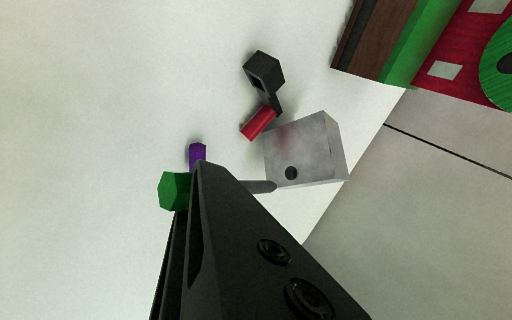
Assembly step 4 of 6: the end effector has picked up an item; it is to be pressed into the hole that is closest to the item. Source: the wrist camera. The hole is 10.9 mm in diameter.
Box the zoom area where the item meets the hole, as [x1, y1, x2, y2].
[220, 160, 320, 260]
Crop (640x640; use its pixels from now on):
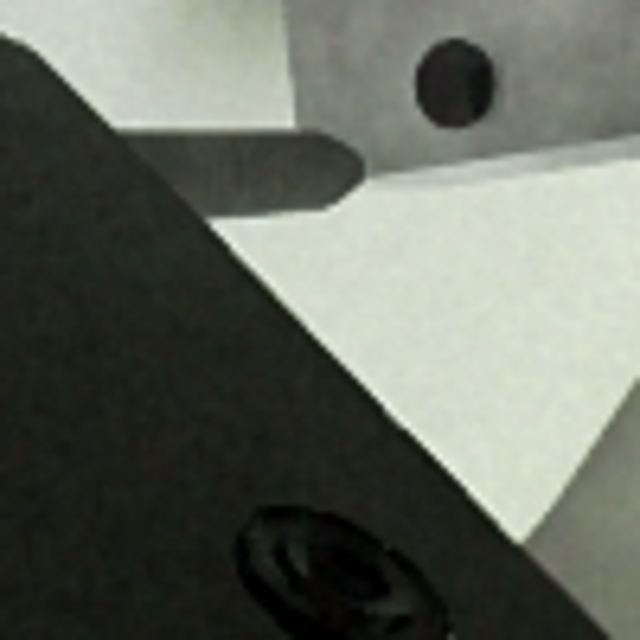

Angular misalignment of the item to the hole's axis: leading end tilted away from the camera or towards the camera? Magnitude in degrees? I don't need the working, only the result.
0°

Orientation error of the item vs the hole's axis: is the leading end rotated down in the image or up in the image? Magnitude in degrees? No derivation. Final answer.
Up, 2°

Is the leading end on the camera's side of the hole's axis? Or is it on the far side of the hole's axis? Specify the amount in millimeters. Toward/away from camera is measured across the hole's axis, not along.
Camera's side, 2.7 mm

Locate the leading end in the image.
[348, 170]

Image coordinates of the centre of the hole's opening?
[454, 84]

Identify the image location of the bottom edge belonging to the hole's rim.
[451, 129]

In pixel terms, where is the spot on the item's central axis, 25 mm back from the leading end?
[185, 176]

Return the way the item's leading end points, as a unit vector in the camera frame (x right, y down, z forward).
[0.64, 0.08, 0.77]

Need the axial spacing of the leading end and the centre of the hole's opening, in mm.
25.8 mm

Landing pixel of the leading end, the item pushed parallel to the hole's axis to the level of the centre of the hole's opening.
[470, 171]
